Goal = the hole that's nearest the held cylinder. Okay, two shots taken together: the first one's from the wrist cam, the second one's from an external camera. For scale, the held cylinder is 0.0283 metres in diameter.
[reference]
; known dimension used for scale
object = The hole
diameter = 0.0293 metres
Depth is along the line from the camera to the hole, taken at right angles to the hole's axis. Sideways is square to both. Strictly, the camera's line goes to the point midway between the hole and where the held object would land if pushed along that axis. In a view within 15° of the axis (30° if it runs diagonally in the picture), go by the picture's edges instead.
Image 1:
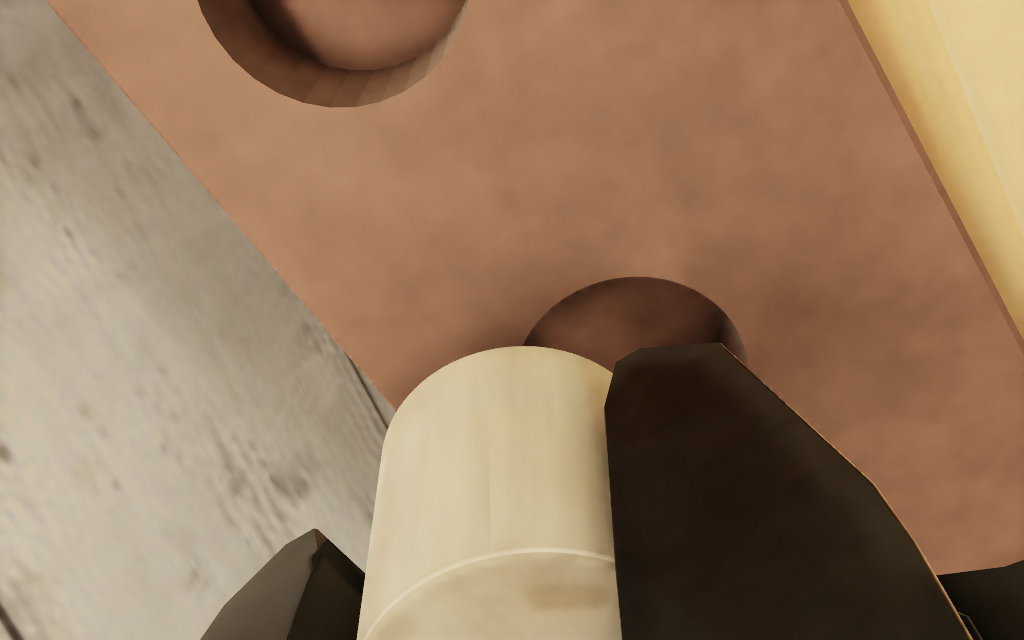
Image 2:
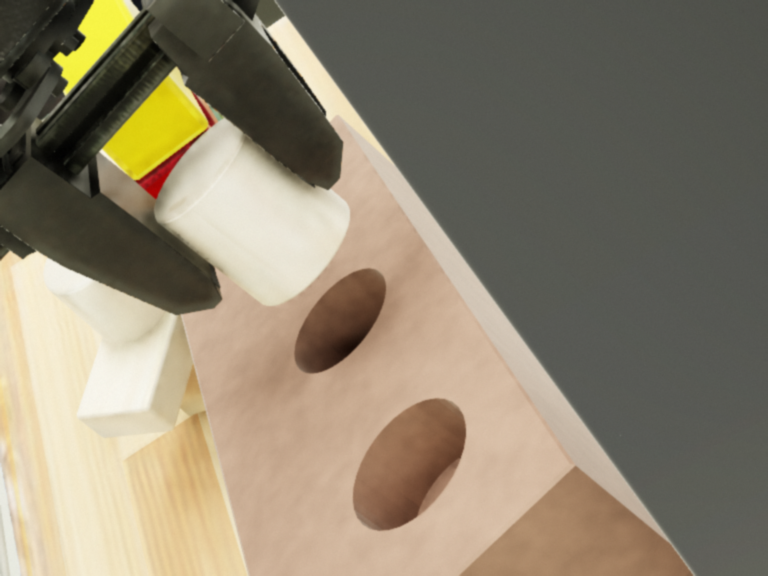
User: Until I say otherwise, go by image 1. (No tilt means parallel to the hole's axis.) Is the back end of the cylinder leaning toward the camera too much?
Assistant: No
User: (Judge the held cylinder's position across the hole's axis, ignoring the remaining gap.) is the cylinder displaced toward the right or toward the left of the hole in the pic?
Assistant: toward the left
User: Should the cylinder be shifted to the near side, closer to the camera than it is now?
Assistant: No
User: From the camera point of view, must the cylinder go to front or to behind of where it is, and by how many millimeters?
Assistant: To behind, 6.1 mm
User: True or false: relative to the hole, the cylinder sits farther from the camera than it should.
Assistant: False
